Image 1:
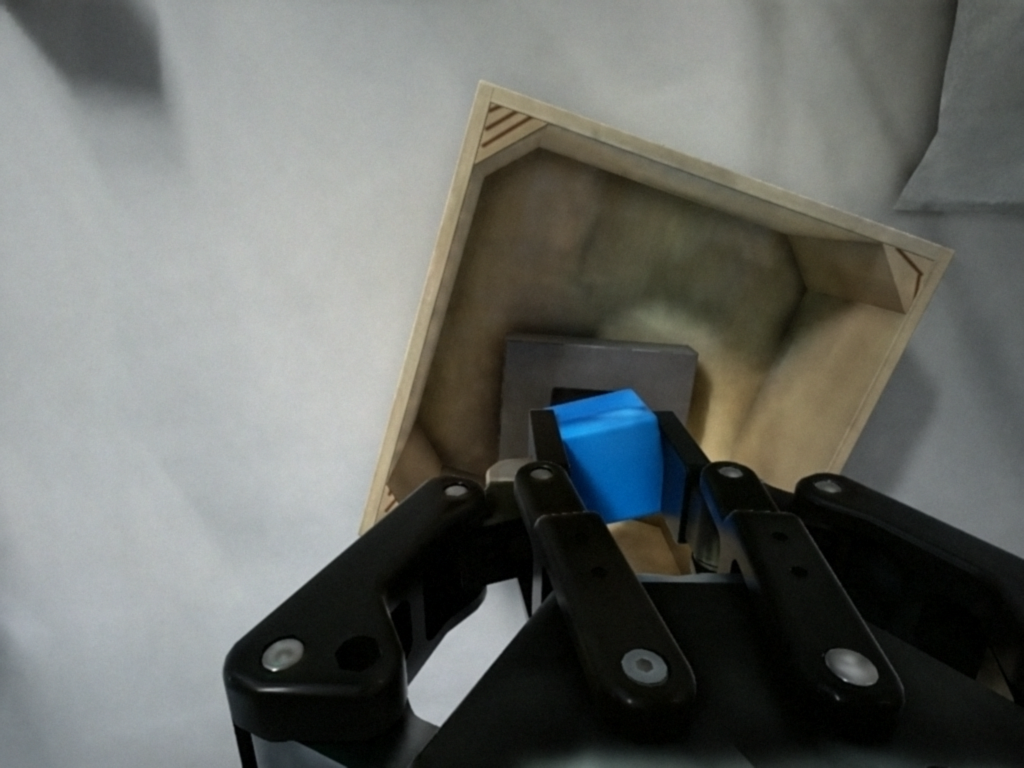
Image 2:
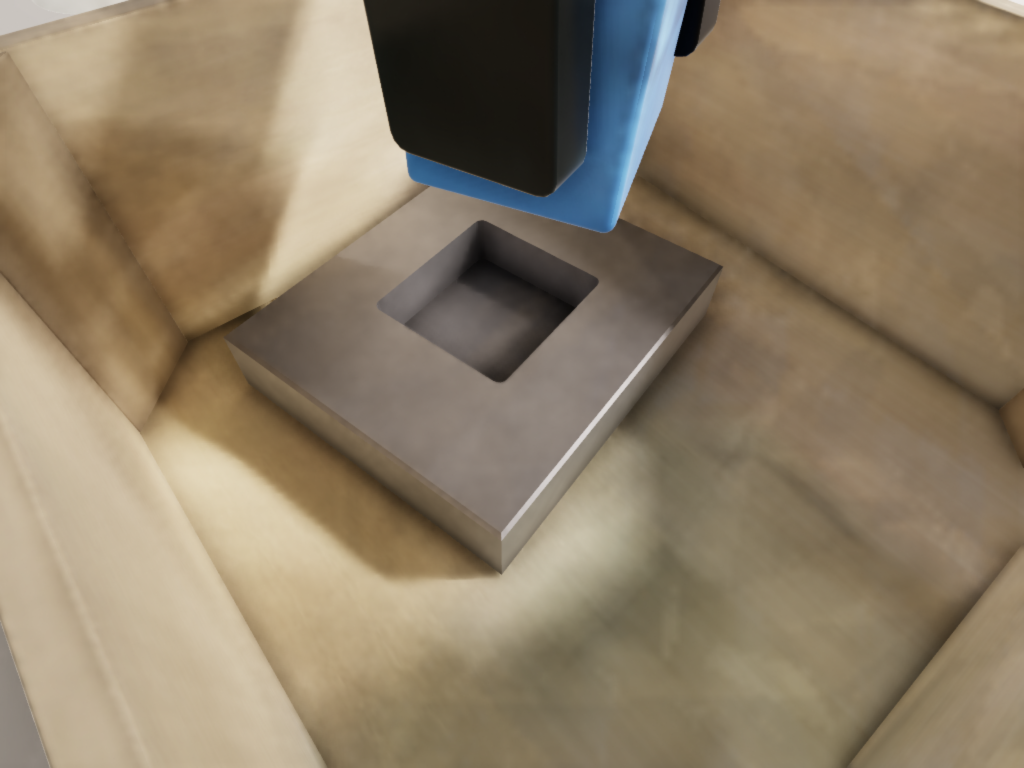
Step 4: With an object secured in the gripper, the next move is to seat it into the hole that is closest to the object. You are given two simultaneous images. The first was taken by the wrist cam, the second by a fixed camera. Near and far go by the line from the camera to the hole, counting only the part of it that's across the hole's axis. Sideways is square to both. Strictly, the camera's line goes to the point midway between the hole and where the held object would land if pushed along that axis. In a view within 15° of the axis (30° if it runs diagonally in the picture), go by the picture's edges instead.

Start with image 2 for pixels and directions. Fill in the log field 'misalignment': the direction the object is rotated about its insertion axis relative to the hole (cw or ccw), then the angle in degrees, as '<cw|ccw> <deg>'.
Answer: ccw 17

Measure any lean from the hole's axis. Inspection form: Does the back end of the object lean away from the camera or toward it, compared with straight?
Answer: The back end leans 3° toward the camera.

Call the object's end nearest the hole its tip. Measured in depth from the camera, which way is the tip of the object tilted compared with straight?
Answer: Away from the camera

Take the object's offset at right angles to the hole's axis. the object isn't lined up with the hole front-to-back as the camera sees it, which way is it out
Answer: forward, toward the camera

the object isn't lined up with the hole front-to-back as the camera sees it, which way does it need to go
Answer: back, away from the camera

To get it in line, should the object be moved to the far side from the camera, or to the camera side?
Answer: To the far side from the camera, 2 mm.

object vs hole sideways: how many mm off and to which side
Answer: 8 mm, right
